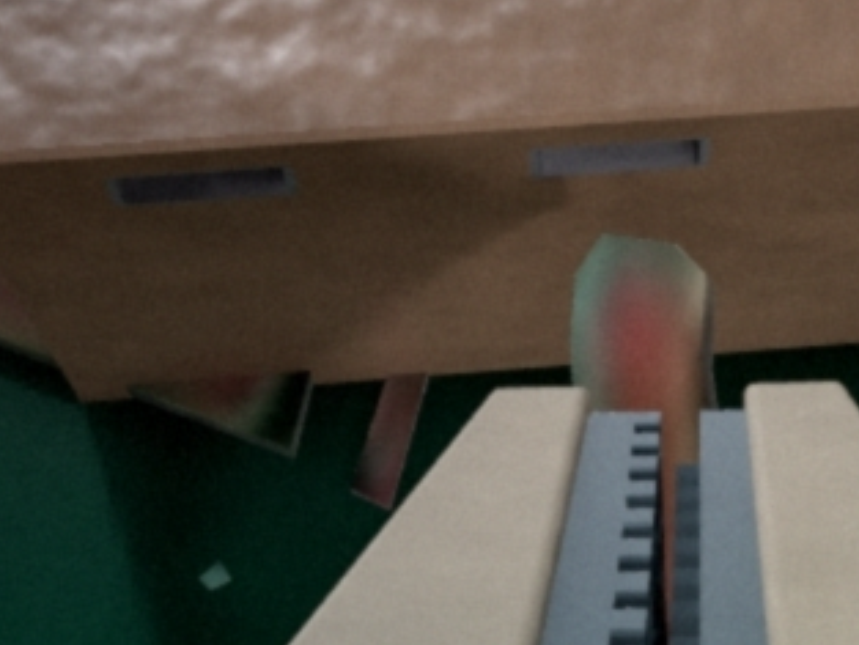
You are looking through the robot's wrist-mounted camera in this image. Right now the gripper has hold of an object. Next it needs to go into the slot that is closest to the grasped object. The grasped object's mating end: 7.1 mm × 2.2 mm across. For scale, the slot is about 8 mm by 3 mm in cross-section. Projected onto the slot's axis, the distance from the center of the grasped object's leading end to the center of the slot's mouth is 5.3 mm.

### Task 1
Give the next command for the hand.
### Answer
Roll the object 17 degrees clockwise, as seen from its tail end. Move the object 2.7 mm further from the camera. Then slide it straight in.
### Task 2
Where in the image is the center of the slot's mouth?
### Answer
(619, 157)
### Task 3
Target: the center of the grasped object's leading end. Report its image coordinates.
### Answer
(633, 235)
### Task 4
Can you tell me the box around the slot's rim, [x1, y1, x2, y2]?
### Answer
[538, 139, 701, 176]
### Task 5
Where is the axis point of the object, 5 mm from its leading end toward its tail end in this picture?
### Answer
(641, 334)
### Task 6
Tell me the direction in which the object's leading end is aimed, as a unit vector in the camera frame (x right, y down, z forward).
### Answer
[-0.09, -0.97, 0.23]
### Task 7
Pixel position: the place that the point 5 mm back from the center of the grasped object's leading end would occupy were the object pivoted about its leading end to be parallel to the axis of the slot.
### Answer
(643, 333)
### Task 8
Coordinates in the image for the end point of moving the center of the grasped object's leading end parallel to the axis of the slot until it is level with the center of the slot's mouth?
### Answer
(623, 134)
